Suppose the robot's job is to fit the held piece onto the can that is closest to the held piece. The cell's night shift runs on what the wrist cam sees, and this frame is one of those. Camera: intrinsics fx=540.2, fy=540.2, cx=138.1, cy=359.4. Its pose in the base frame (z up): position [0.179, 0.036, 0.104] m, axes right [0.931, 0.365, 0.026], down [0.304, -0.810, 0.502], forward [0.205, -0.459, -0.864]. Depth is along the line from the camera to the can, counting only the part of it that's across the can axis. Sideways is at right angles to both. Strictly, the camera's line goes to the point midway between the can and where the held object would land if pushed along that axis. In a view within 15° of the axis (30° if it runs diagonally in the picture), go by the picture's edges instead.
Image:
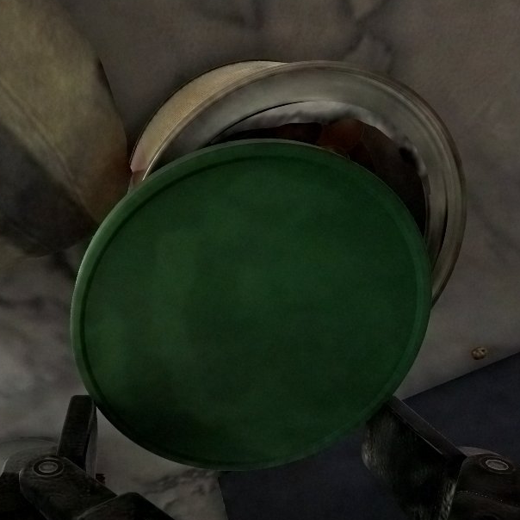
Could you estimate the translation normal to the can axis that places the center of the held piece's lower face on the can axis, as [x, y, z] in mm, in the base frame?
[3.5, 20.8, 0.0]

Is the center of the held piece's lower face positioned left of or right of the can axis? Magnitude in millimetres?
19 mm left

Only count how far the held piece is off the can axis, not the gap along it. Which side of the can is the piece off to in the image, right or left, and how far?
Left, 19 mm

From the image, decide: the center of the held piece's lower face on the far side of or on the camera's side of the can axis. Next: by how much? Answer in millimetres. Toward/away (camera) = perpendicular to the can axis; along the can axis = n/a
9 mm to the far side

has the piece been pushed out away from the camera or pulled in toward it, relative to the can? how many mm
pushed out away from the camera, 9 mm

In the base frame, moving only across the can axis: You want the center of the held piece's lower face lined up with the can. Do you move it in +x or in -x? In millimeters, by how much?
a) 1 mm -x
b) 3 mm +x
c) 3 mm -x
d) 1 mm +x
b

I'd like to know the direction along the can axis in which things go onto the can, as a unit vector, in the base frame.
[0.00, 0.00, -1.00]

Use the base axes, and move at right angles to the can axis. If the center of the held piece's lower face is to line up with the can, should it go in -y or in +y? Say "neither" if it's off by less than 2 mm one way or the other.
+y

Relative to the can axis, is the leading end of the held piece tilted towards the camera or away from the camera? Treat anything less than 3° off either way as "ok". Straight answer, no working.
ok

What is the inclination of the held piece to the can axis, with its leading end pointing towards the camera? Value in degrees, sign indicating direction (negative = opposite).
-0.6
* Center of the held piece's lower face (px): (244, 322)
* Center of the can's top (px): (293, 255)
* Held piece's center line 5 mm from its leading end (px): (248, 330)
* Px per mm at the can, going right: 4.2
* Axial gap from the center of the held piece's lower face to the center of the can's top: 1 mm
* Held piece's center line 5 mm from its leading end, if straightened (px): (248, 330)
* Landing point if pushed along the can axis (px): (243, 320)
